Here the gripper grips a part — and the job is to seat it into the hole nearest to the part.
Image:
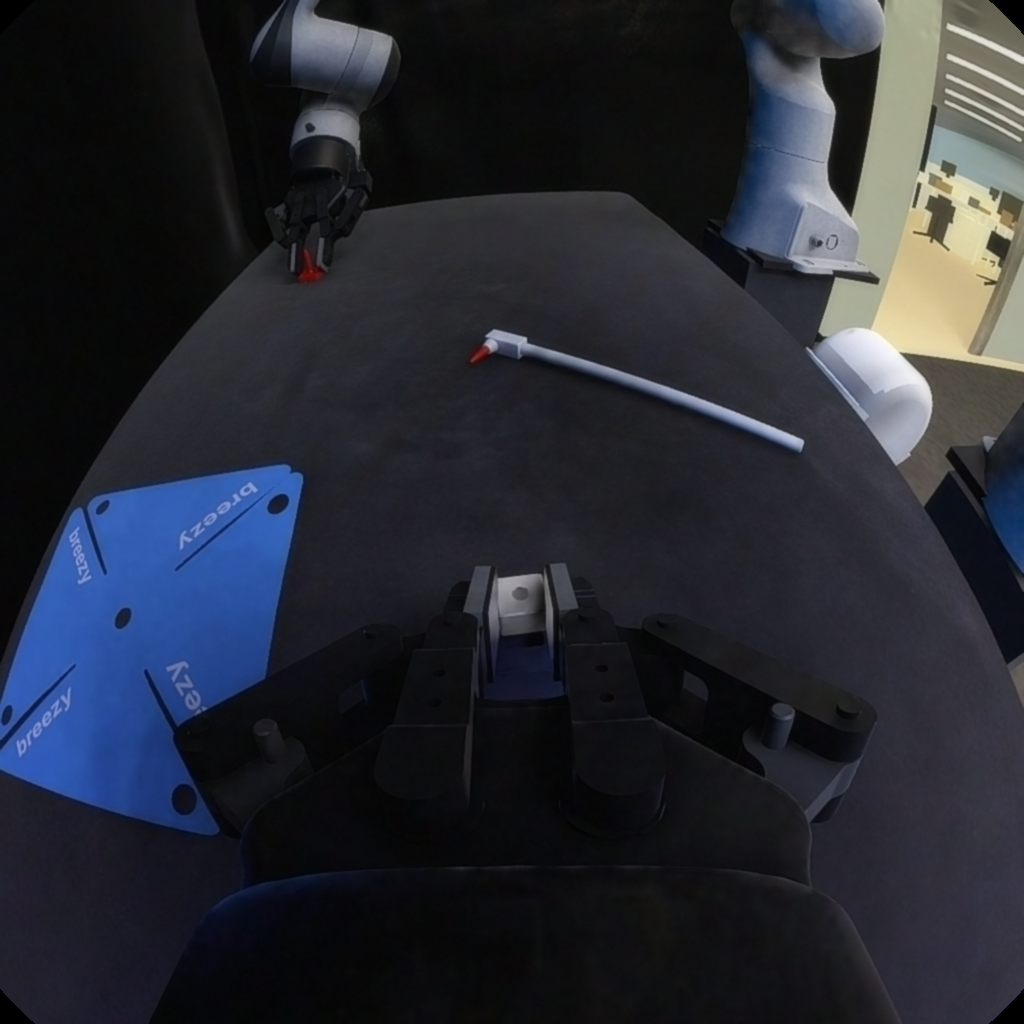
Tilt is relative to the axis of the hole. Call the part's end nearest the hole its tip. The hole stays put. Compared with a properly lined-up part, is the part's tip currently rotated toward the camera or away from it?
The tip is rotated 8° toward the camera.

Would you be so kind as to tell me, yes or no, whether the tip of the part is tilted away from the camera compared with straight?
No

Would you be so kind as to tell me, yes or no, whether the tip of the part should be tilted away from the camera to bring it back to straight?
Yes

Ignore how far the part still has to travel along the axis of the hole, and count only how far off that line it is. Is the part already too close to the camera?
No

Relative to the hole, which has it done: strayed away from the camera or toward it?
away

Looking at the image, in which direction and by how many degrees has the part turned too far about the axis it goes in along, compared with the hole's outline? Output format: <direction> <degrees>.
counterclockwise 5

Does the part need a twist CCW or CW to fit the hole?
It needs a 5° twist CW.

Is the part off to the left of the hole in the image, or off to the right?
It's off to the right.

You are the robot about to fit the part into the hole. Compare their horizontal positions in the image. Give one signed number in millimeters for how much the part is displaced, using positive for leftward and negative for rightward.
-2 mm

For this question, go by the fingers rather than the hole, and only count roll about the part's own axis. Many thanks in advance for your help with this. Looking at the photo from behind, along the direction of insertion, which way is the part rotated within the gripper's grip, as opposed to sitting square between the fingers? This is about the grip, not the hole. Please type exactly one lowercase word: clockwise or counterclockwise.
counterclockwise

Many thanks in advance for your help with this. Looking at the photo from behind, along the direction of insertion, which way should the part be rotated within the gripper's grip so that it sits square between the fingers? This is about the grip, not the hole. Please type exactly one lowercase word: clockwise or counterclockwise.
clockwise
